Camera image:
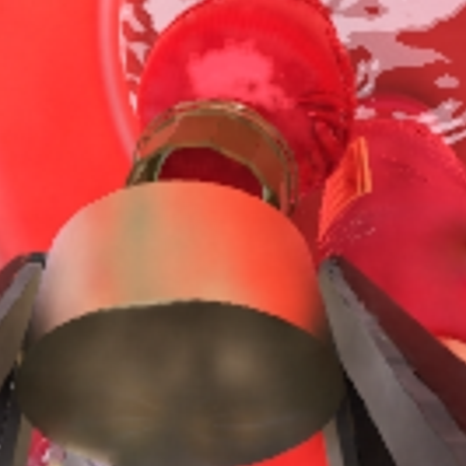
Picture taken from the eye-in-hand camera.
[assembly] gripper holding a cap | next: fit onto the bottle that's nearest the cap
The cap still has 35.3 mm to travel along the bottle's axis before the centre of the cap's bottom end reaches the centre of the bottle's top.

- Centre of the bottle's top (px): [198, 217]
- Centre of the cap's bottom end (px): [179, 276]
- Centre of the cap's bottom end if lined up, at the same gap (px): [159, 317]
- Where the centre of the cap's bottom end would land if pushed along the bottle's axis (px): [215, 183]
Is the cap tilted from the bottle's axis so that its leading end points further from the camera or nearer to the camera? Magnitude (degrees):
9° nearer
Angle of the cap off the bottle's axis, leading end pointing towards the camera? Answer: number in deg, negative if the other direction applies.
9
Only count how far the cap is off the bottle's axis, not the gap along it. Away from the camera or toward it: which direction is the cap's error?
Toward the camera.
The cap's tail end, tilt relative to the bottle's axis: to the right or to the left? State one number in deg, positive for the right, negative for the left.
17
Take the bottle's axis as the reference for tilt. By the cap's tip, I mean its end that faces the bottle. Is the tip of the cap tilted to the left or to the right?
The tip is tilted to the left.
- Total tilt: 19°
